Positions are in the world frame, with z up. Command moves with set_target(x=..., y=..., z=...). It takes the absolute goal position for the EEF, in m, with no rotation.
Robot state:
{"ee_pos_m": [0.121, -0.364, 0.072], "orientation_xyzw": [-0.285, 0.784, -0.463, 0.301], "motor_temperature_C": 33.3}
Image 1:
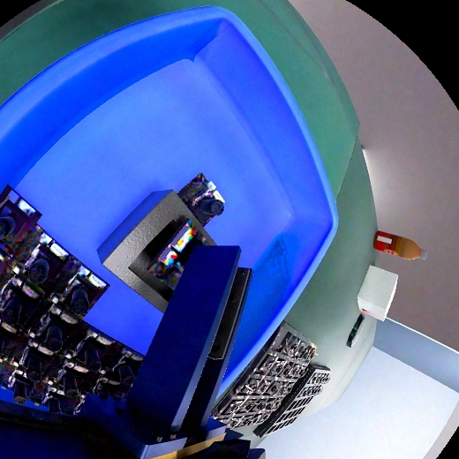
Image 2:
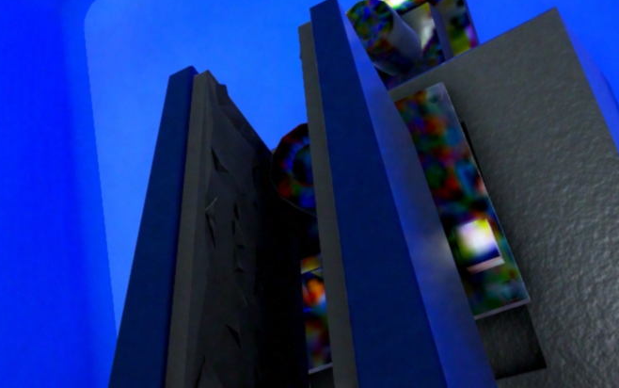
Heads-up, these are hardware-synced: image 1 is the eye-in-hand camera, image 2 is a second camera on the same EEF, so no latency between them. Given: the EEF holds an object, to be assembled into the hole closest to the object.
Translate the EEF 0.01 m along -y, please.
set_target(x=0.121, y=-0.374, z=0.072)
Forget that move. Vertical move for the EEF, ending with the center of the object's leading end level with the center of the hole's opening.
set_target(x=0.121, y=-0.364, z=0.067)
